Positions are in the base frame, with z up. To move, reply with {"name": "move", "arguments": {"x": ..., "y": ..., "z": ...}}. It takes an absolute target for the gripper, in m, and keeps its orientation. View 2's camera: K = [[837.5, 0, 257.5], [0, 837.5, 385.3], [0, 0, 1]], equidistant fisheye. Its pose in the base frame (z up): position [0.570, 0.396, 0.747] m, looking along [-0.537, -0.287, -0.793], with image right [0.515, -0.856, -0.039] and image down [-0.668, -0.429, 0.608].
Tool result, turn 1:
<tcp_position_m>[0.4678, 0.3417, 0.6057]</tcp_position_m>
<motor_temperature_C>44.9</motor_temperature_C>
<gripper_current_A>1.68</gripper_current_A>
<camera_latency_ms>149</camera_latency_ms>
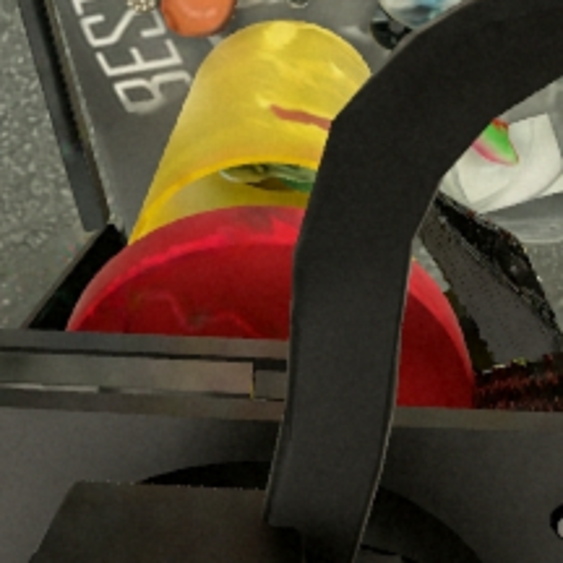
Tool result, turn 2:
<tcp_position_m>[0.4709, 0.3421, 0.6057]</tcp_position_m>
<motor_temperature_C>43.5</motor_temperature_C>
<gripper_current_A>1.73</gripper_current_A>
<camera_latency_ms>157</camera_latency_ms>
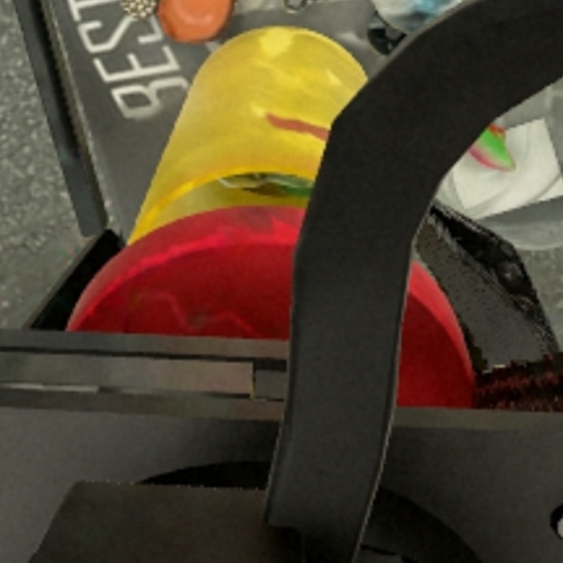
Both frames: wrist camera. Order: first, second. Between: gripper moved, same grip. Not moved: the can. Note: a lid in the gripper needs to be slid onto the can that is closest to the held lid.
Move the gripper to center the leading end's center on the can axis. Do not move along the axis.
{"name": "move", "arguments": {"x": 0.4587, "y": 0.3367, "z": 0.6057}}
